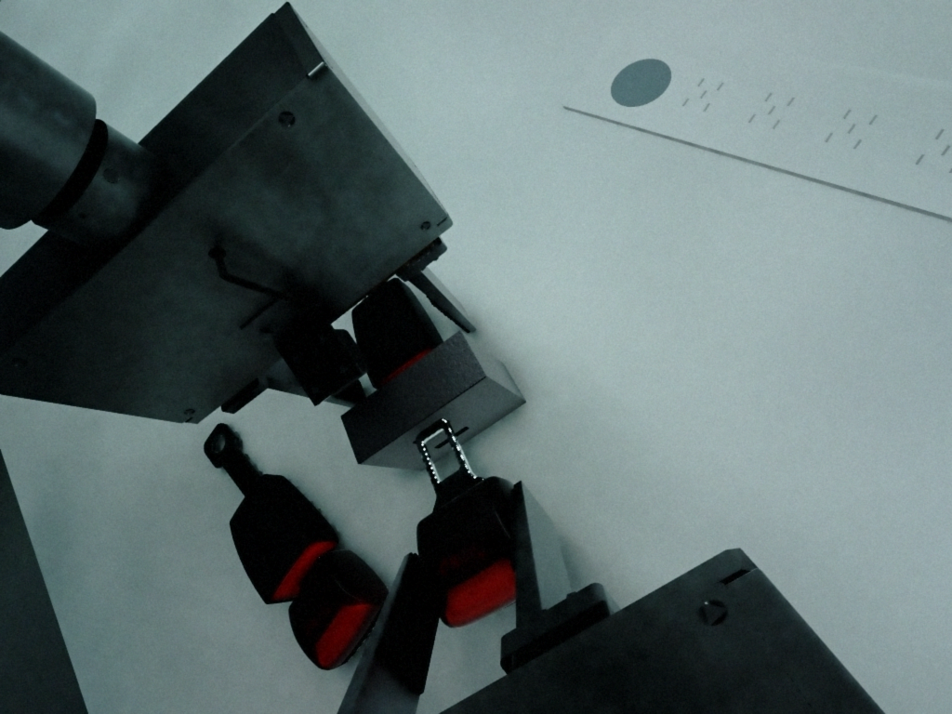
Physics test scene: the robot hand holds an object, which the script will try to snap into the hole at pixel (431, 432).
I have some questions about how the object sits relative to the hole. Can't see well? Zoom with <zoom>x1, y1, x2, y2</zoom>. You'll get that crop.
<zoom>370, 380, 580, 590</zoom>
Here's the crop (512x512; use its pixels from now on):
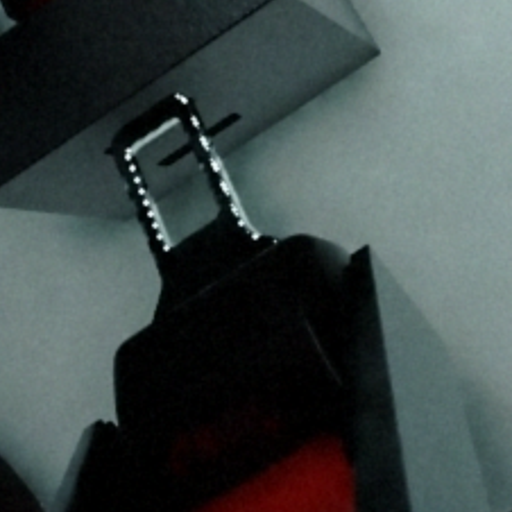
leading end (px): (146, 113)
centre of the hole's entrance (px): (149, 126)
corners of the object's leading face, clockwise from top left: (108, 135), (177, 87), (184, 91), (116, 137)
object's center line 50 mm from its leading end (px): (241, 337)
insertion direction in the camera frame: [-0.44, -0.78, 0.45]
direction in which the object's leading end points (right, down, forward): [-0.40, -0.74, 0.53]
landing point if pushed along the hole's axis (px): (140, 101)
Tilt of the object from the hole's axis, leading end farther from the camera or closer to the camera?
farther
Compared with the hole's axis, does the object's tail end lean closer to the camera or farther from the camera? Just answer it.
closer
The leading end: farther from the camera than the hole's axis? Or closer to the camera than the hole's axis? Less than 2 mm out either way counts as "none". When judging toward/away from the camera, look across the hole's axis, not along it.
closer
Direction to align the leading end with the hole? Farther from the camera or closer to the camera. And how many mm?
farther, 16 mm
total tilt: 6°
